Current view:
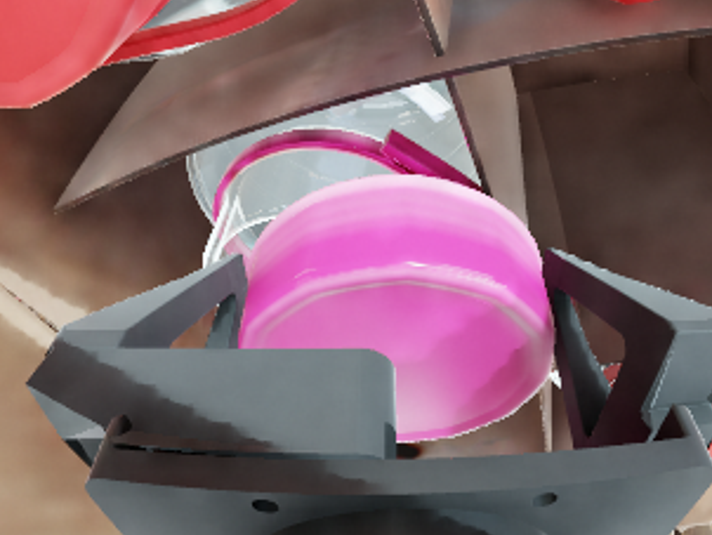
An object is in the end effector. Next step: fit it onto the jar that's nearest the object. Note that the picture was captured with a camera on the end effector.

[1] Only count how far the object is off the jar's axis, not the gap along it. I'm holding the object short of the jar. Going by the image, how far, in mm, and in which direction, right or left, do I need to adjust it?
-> 31.1 mm, left

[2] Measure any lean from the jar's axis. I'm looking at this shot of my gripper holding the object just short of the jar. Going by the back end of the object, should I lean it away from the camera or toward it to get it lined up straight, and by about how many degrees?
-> Away from the camera, 5.4°

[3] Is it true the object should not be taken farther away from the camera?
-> No

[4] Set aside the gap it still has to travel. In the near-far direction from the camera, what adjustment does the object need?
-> Move it farther from the camera.

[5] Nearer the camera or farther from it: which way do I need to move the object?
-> Farther from it.

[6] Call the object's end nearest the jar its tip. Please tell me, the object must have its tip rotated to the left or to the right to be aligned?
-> To the right.
